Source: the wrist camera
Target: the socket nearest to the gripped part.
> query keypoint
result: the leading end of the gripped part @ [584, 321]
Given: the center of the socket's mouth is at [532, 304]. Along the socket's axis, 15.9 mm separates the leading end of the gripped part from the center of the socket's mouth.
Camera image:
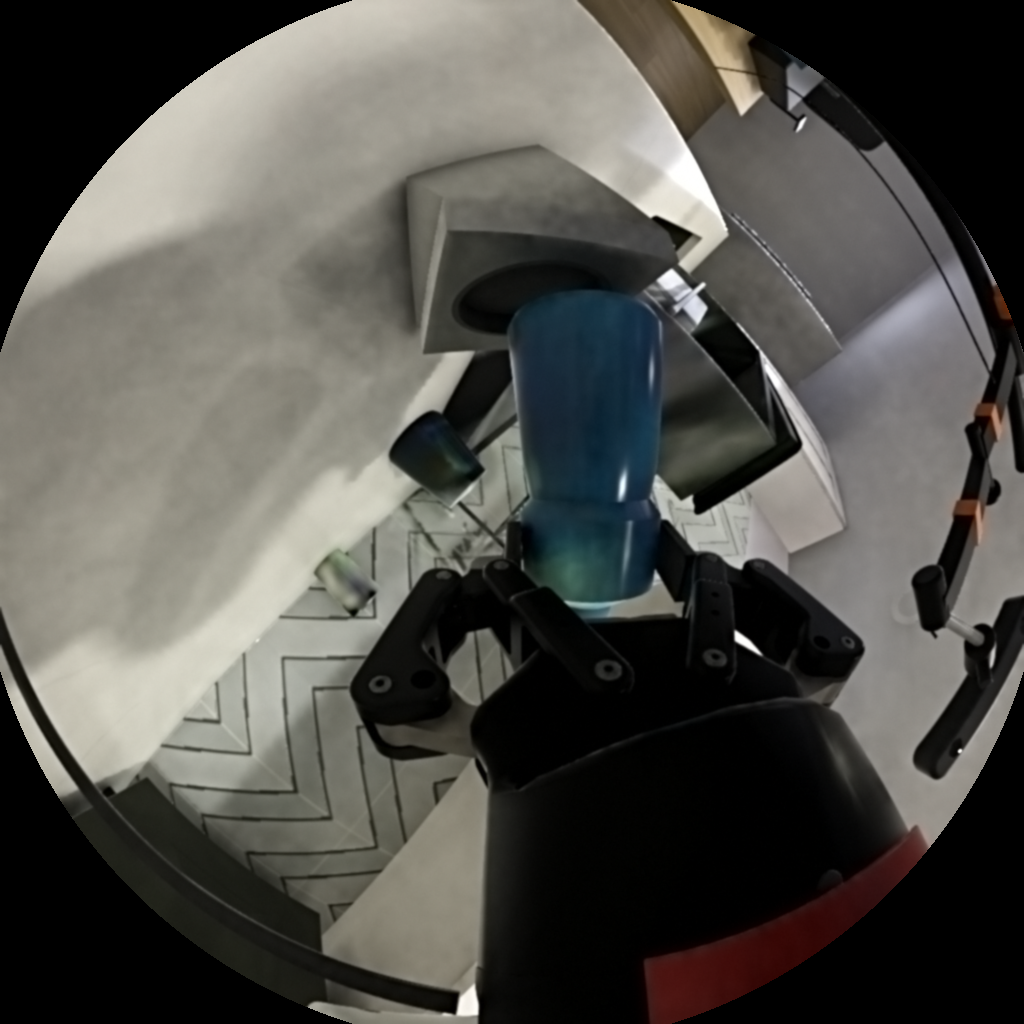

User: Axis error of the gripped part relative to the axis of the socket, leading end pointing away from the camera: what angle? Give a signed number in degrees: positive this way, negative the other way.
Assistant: -0.9

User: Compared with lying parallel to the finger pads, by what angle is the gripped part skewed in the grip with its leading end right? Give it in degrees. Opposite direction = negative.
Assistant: -0.3

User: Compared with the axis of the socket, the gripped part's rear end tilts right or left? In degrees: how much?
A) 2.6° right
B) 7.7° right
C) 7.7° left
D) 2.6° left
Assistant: C

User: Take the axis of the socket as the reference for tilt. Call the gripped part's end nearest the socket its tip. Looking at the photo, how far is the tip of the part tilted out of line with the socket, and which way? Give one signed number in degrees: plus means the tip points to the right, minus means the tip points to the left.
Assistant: 7.7°

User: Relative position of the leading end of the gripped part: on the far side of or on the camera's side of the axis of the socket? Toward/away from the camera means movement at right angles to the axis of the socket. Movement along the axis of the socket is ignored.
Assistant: camera's side

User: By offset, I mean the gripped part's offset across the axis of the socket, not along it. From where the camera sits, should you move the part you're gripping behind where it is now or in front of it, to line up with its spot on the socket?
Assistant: Behind

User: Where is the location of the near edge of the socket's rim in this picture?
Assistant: [518, 266]

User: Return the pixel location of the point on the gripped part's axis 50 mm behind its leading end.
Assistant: [589, 424]

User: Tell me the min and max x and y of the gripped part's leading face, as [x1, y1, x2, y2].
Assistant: [512, 289, 656, 344]

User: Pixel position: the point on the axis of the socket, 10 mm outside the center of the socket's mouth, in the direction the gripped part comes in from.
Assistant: [535, 321]

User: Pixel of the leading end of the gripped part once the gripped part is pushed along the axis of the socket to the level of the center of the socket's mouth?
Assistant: [578, 293]

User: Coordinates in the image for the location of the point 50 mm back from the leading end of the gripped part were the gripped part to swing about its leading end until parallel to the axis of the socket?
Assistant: [604, 423]
